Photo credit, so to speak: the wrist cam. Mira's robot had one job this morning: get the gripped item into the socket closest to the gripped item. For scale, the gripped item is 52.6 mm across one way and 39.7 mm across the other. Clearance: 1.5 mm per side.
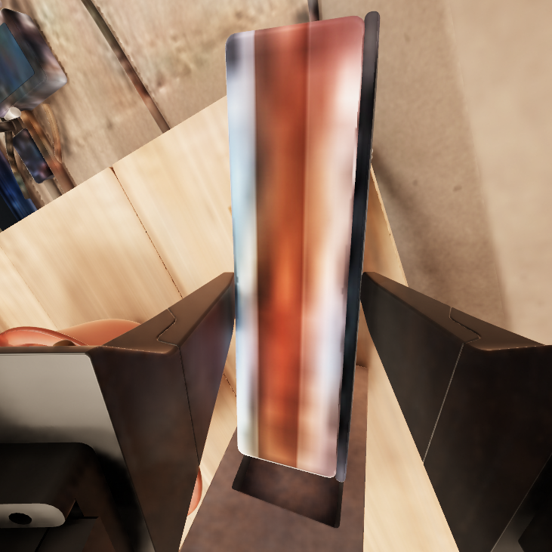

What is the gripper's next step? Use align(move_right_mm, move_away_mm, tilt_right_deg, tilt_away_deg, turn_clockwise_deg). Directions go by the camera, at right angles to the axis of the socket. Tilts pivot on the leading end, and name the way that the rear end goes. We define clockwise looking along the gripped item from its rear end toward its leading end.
align(-0.8, -0.2, 6, -11, -1)
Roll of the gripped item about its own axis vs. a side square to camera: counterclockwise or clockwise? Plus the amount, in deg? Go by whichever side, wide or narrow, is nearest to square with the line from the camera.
Clockwise, 11°
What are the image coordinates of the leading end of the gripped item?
(304, 417)
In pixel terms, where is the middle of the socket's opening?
(299, 440)
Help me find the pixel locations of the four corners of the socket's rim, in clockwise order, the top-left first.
(272, 382), (350, 404), (339, 529), (230, 488)
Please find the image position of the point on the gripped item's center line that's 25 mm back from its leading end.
(306, 366)
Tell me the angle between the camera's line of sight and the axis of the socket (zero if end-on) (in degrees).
34°
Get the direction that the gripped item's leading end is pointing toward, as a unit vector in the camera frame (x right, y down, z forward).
[-0.01, 0.97, 0.24]
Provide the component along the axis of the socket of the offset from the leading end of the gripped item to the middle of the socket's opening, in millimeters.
16 mm
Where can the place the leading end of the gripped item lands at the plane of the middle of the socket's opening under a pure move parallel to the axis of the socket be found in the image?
(300, 440)
